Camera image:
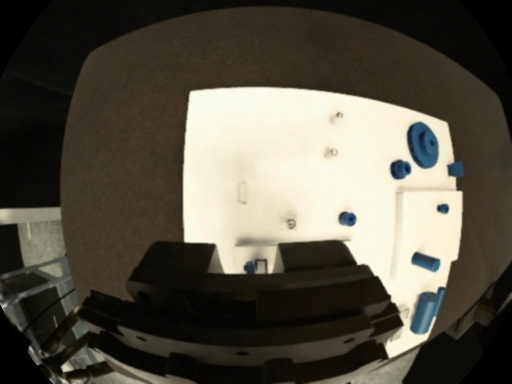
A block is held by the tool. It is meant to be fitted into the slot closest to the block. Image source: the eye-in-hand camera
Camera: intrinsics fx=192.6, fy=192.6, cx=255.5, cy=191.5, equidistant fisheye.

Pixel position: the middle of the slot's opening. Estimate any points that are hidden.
x=261, y=270
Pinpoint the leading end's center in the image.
x=251, y=270
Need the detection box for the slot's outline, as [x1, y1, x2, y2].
[257, 261, 265, 279]
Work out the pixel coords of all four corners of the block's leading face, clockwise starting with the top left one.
x=245, y=261, x=252, y=260, x=256, y=278, x=249, y=279
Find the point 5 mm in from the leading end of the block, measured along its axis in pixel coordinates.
x=251, y=272
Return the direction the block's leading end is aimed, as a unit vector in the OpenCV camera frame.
[-0.03, -0.03, 1.00]
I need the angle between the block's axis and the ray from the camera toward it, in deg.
25
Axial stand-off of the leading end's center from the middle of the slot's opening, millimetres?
Unclear from this far: roughly 0 to 15 mm. A closer look would settle it.
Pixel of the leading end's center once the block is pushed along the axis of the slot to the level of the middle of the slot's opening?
x=251, y=268
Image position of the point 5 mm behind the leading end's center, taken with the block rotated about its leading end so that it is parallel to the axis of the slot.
x=251, y=272
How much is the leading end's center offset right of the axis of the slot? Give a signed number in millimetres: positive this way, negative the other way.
-9
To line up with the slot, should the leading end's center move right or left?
Right
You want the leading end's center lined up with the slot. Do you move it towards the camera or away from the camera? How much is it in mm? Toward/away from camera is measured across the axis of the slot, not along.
2 mm away
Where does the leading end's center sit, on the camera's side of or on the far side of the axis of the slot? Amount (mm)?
2 mm to the camera's side
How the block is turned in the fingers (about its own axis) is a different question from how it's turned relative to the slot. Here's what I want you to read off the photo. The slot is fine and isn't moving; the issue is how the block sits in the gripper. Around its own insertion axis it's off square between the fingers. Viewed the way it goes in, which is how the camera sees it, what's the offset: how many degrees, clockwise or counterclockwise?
9 degrees counterclockwise
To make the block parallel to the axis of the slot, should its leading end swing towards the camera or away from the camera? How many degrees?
Unclear from this view: somewhere between 9° towards and 24° away. A closer look or another angle would help.
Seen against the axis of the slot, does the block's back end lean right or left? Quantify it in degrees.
Hard to tell from this view: probably between 16° left and 14° right. A closer look or another angle would help.
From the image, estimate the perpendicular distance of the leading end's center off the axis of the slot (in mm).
10
